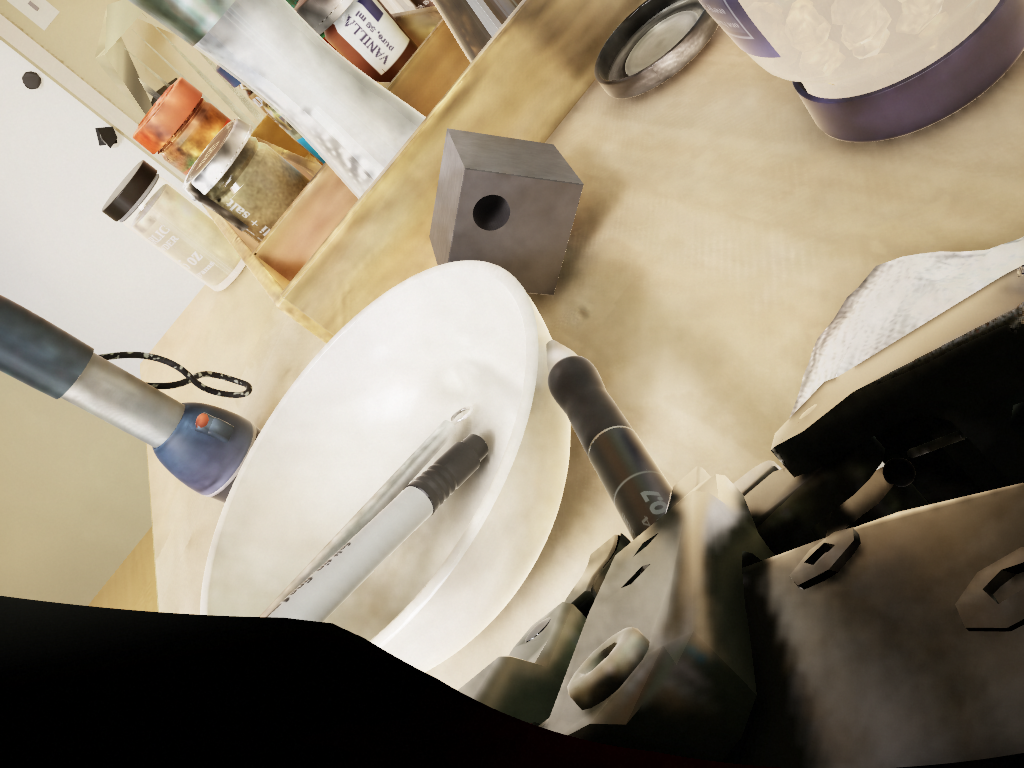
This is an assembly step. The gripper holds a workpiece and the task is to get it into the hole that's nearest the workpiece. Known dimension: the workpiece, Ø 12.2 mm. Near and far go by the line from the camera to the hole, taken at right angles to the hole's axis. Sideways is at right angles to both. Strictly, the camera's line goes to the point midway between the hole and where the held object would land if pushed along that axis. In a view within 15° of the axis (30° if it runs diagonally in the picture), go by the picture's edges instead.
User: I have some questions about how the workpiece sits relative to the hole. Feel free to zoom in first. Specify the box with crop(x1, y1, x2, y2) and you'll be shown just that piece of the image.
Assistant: crop(300, 40, 750, 490)
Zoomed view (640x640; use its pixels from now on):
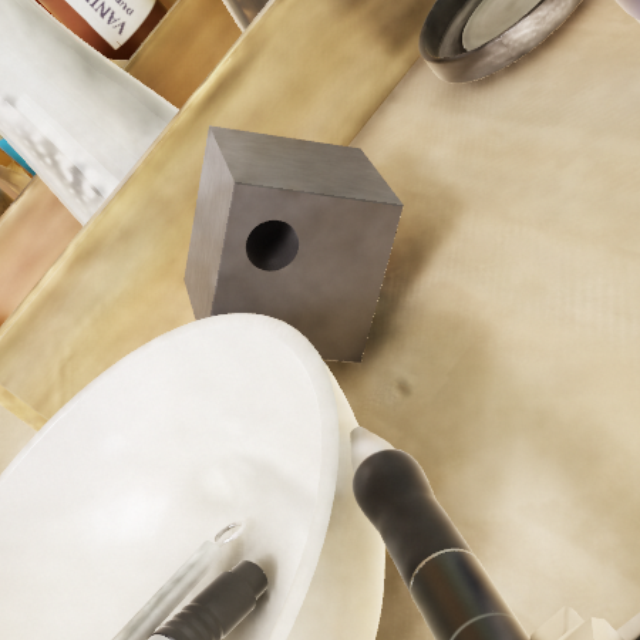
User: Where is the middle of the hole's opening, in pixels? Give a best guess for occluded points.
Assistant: (272, 245)
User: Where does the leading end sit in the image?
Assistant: (357, 432)
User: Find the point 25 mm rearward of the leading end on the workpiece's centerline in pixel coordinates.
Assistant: (402, 507)
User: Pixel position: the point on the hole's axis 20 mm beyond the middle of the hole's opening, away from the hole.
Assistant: (288, 279)
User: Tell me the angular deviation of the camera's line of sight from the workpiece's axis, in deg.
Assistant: 34
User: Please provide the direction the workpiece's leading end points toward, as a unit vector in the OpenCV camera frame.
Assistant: [-0.25, -0.52, 0.81]
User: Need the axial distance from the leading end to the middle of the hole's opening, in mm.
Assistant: 92.9
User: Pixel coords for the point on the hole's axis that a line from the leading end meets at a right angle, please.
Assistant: (367, 449)
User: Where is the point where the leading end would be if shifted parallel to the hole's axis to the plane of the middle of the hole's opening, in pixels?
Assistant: (264, 231)
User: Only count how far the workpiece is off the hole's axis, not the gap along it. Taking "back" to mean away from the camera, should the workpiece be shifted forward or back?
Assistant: back
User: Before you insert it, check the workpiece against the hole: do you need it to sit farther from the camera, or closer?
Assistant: Farther
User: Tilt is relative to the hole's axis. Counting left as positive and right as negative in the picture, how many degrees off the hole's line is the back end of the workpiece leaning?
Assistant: -3°
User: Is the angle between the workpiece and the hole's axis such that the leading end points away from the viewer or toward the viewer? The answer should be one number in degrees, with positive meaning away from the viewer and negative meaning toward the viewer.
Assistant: 2
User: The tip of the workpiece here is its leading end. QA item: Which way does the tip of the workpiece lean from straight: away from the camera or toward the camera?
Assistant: The tip leans 2° away from the camera.
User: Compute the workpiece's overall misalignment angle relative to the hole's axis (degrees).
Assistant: 4
